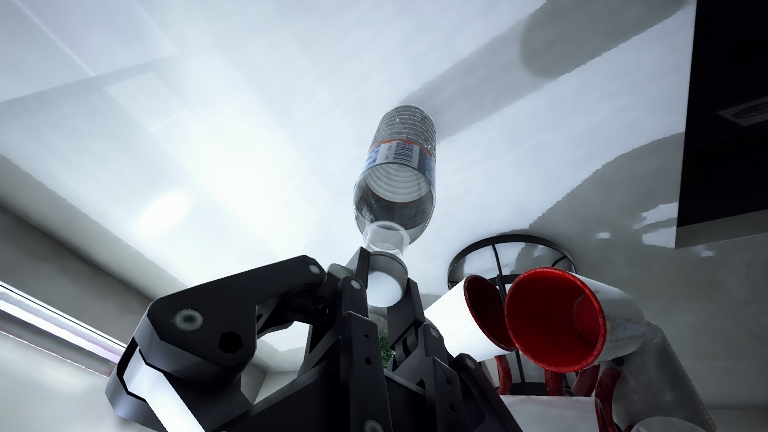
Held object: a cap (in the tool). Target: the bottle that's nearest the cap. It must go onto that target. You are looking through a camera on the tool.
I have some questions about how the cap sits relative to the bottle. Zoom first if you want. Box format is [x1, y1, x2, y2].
[300, 200, 420, 320]
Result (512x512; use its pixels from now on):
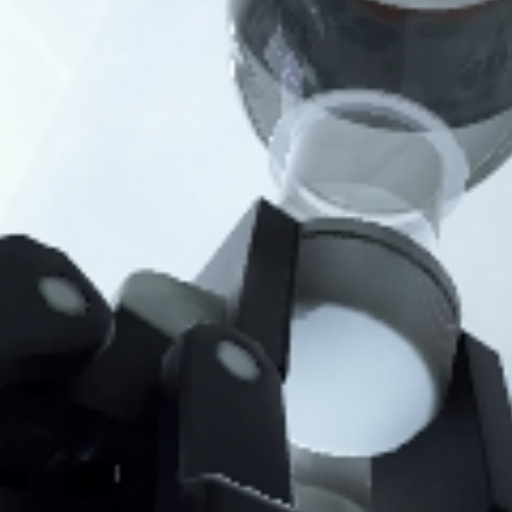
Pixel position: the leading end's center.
(352, 302)
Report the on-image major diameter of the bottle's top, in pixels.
202 px
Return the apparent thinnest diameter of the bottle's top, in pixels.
141 px
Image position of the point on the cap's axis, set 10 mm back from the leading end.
(337, 354)
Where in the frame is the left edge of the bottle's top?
(266, 152)
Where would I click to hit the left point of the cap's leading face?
(245, 276)
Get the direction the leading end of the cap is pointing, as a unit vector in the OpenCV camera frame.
[0.19, -0.52, 0.83]
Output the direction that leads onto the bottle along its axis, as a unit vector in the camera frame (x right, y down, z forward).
[0.15, -0.64, 0.76]
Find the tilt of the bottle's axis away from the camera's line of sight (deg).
45.7 deg
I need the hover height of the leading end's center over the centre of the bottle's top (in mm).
29.1 mm
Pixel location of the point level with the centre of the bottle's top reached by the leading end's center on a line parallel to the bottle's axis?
(379, 156)
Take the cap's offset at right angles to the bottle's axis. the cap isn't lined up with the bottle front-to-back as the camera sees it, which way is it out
forward, toward the camera
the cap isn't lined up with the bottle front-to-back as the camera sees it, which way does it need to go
back, away from the camera
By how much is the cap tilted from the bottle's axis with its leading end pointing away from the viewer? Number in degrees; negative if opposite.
7.4
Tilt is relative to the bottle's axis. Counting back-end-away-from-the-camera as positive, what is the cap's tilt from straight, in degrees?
-7.4 degrees
